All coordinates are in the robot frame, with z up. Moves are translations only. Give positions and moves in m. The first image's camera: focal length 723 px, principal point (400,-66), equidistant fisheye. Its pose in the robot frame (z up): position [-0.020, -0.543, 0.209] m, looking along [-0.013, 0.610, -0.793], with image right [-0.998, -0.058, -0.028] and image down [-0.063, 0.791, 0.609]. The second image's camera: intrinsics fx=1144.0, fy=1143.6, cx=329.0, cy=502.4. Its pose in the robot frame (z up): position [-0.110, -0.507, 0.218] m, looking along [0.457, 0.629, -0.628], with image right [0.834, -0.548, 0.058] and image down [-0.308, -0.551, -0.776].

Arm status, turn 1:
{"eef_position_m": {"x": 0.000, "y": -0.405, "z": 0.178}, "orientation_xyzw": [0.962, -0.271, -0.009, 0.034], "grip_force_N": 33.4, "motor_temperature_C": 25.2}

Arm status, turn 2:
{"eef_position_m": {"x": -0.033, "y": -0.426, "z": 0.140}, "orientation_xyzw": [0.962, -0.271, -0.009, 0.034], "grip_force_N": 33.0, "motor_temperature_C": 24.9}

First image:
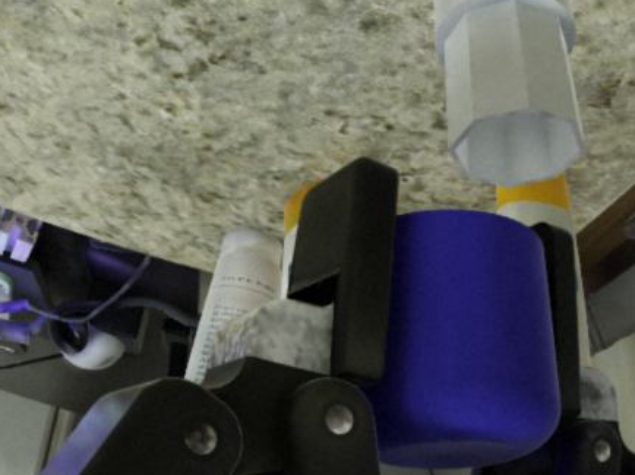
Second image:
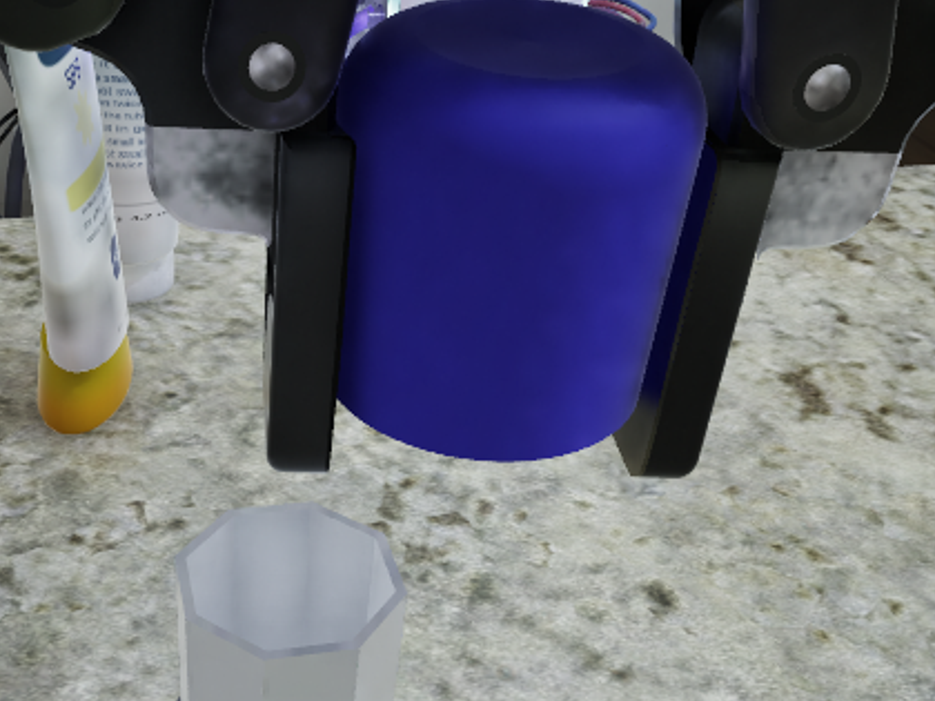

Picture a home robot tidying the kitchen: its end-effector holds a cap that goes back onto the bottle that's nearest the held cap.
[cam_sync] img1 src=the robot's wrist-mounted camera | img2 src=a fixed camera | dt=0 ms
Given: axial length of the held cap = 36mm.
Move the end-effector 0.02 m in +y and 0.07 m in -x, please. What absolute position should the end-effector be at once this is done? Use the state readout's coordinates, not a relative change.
{"x": -0.103, "y": -0.406, "z": 0.140}
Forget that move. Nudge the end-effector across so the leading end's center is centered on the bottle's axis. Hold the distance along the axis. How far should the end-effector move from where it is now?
{"x": -0.018, "y": 0.010, "z": 0.000}
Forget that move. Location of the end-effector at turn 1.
{"x": 0.000, "y": -0.405, "z": 0.178}
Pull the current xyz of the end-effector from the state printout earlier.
{"x": -0.033, "y": -0.426, "z": 0.140}
